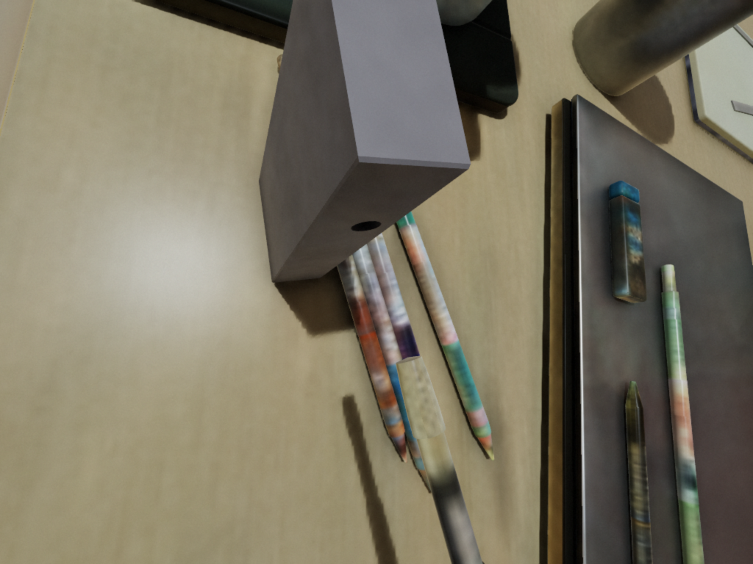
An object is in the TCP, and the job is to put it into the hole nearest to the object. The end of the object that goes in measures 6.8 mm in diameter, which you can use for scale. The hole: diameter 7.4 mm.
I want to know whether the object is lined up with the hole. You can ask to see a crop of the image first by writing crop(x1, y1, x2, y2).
crop(170, 150, 580, 560)
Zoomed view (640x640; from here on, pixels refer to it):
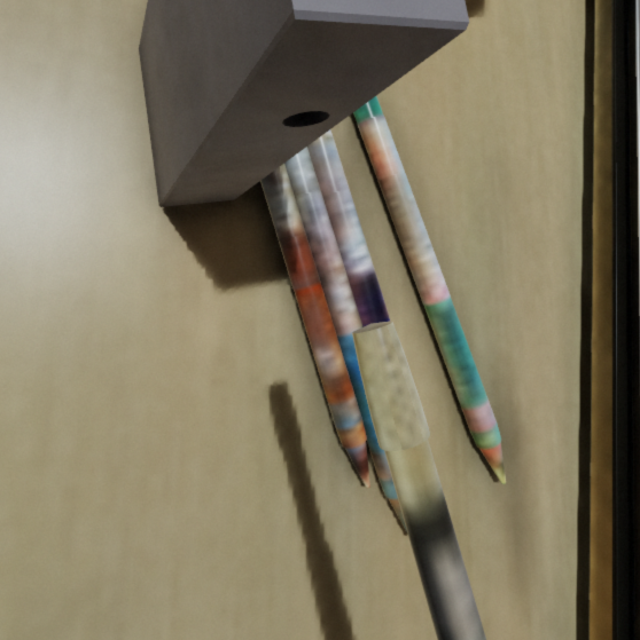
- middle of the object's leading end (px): (371, 323)
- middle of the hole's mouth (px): (306, 119)
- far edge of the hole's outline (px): (307, 125)
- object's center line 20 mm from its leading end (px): (415, 476)
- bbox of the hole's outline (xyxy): [282, 111, 329, 126]
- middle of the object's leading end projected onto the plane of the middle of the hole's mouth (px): (332, 101)
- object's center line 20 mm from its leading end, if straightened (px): (398, 479)
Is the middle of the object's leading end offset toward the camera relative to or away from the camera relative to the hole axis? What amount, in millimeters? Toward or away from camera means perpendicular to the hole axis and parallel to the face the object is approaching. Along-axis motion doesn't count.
6 mm toward
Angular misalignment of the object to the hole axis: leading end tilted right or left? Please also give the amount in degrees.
6 degrees left
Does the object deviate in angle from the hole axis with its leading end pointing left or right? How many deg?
6 degrees left
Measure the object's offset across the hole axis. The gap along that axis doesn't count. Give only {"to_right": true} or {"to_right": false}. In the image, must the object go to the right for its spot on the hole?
{"to_right": false}
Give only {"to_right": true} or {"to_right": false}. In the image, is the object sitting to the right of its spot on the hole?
{"to_right": true}
